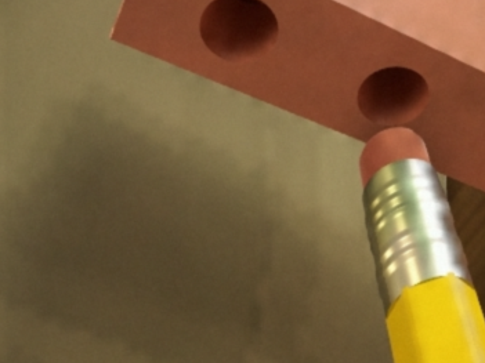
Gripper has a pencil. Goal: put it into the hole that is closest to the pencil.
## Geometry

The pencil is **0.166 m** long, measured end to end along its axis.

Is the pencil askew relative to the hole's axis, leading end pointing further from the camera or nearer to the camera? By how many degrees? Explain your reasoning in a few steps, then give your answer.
If it were straight, the pencil would be seen about 44° from end-on
It's seen about 42° from end-on
Its rear end leans 44 - 42 = 2° nearer to the camera, so its leading end points further from the camera
=> further, 2°
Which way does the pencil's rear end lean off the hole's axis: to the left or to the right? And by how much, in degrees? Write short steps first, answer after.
Leading end at (390, 150)
20 mm back along its center line: (436, 323)
If it were straight, that would be at (383, 334)
The difference has a component of 52.1 px to the right
At about 13.41 px/mm, that's 52.1 / 13.41 = 3.9 mm
Its rear end leans asin(3.9 / 20) = 11° that way, so its leading end points to the left
=> right, 11°
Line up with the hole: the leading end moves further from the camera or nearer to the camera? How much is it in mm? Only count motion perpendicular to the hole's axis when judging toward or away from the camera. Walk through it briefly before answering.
Leading end at (390, 150), hole at (393, 97)
Gap along the axis ≈ 11.1 mm
Pushed straight in, it lands at (392, 78)
Its miss has a component of 19.1 px nearer to the camera
Scale that way ≈ 7.28 px/mm
Offset = 19.1 / 7.28 = 2.6 mm
=> further, 2.6 mm
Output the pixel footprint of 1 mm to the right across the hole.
9.3
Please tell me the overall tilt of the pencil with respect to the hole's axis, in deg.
12°
